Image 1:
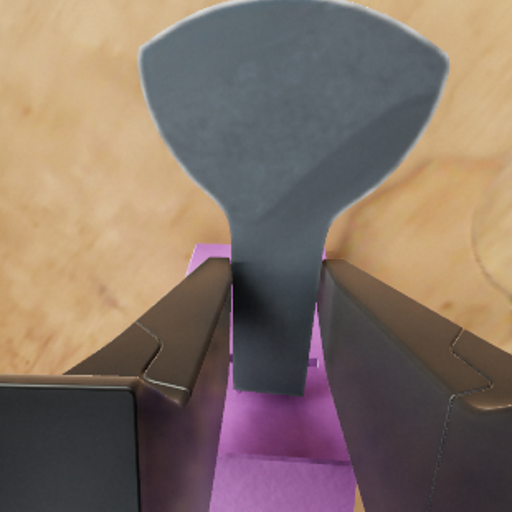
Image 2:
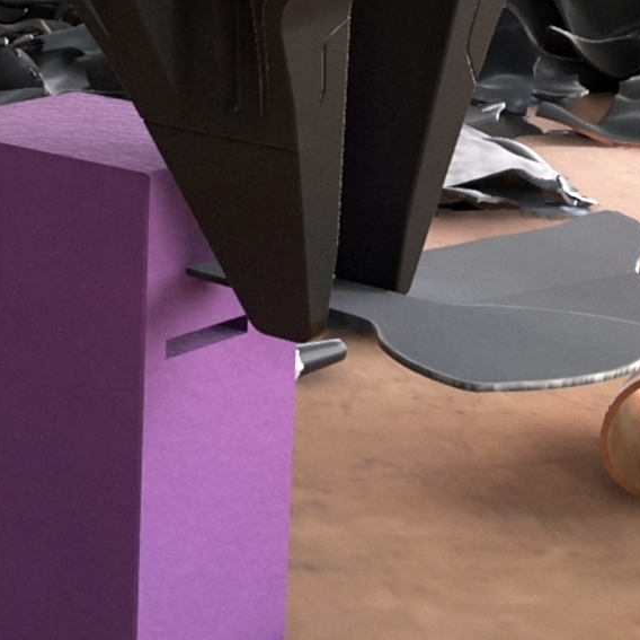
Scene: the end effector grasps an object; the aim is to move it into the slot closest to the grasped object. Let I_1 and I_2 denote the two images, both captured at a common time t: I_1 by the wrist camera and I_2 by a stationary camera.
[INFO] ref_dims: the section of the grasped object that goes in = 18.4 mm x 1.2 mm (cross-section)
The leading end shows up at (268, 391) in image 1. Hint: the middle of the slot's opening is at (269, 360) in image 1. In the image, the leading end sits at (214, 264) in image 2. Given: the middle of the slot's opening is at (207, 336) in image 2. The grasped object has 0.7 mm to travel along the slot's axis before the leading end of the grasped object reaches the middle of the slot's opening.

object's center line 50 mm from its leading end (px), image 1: (283, 142)
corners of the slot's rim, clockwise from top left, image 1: (223, 353), (317, 358), (318, 367), (221, 362)
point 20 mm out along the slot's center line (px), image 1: (271, 277)
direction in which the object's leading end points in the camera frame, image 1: [-0.01, 0.93, 0.37]
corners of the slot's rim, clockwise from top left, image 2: (166, 340), (248, 313), (247, 332), (165, 360)
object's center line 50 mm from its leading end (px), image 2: (483, 335)
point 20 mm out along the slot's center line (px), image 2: (312, 362)
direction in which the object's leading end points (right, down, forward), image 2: [-0.81, -0.19, 0.56]
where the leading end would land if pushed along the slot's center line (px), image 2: (210, 264)
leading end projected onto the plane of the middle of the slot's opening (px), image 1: (268, 394)
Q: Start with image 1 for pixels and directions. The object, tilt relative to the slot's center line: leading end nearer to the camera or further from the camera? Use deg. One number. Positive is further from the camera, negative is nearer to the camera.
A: -0.8
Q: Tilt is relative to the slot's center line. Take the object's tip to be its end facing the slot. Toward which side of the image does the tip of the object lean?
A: Left
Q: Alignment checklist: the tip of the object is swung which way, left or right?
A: left
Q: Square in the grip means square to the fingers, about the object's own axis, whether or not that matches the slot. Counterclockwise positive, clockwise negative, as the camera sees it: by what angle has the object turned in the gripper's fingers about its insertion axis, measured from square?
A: -8.0°
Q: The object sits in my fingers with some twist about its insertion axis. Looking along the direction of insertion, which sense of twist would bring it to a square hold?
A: Counterclockwise
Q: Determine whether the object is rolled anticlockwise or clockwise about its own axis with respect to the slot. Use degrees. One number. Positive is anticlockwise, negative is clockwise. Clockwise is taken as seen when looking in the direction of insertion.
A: -2.6
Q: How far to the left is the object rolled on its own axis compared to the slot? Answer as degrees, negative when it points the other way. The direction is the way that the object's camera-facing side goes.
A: 2.6
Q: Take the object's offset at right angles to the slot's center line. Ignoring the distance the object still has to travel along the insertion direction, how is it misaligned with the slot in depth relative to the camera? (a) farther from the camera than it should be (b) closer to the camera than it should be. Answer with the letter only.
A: b
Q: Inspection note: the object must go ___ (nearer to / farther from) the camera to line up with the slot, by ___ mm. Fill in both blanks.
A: Farther from, 11 mm
